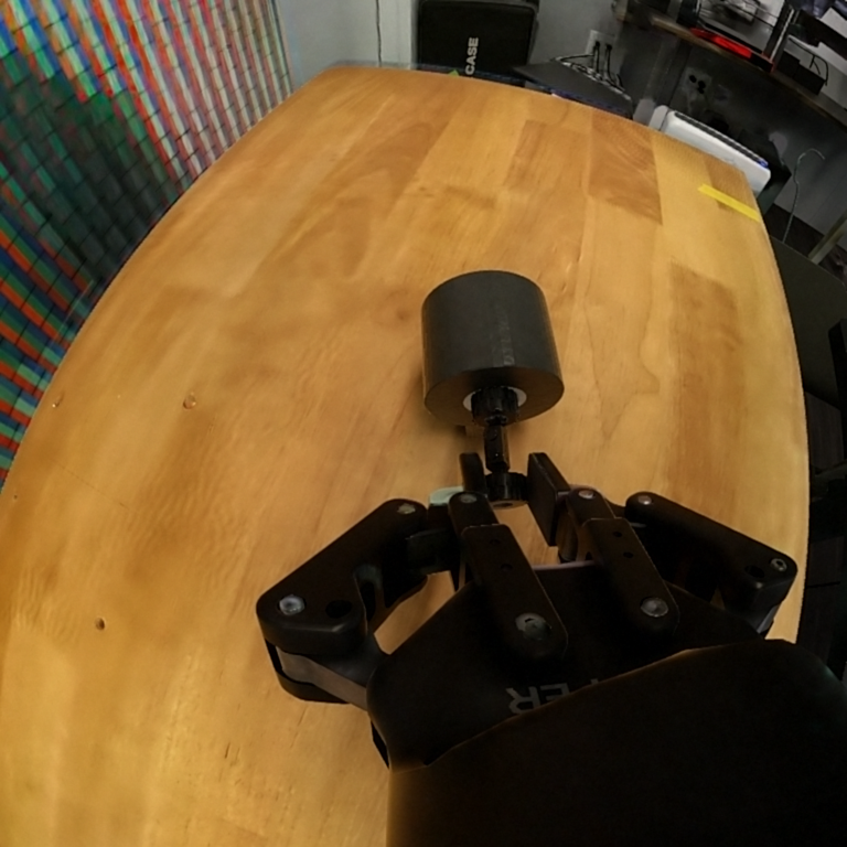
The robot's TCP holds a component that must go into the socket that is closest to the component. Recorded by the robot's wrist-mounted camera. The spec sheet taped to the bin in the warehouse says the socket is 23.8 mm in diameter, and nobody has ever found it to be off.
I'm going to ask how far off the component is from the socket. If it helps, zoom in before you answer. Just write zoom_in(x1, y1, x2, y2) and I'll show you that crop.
zoom_in(390, 360, 620, 590)
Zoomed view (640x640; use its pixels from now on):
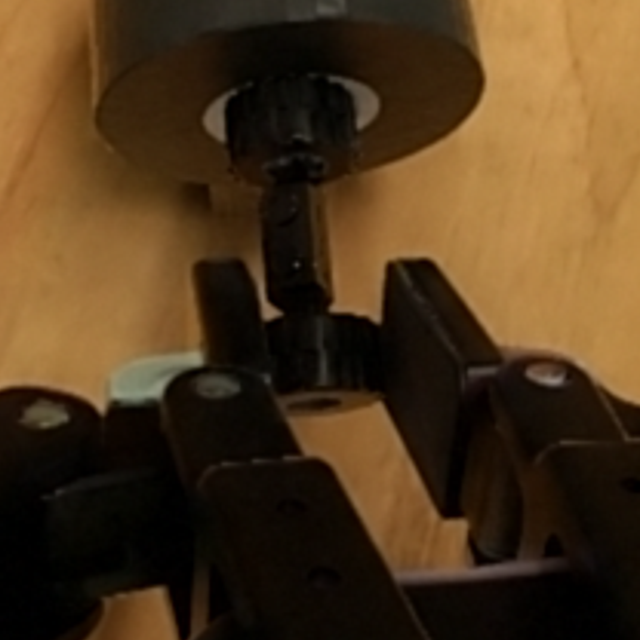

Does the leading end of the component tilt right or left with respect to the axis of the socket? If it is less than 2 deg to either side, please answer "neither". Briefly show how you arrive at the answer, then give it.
Leading end at [288, 102]
30 mm back along its center line: [304, 282]
If it were straight, that would be at [307, 283]
The difference has a component of 2.7 px left
At about 6.7 px/mm, that's 2.7 / 6.7 = 0.4 mm
Its back end leans asin(0.4 / 30) = 1° that way, so its leading end points right
Final answer: neither

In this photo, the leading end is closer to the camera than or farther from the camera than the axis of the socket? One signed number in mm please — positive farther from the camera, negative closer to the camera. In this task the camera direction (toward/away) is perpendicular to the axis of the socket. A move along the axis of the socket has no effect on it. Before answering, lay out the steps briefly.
Leading end at [288, 102], socket at [291, 114]
Gap along the axis ≈ 1.9 mm
Pushed straight in, it lands at [287, 92]
Its miss has a component of 23.0 px closer to the camera
Scale that way ≈ 2.59 px/mm
Offset = 23.0 / 2.59 = 8.9 mm
Final answer: -8.9

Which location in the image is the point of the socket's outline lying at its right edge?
[362, 107]

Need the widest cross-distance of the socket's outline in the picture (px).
143

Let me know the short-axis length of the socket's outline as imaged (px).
59

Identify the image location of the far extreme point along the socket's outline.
[294, 142]

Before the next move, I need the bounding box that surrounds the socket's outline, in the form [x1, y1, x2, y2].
[220, 82, 362, 143]

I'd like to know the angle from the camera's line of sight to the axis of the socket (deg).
66

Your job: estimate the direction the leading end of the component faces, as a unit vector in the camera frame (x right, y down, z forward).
[-0.02, -0.92, 0.40]

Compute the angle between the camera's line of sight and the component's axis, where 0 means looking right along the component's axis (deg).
64

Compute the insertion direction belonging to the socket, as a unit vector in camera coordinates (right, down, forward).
[-0.03, -0.93, 0.37]
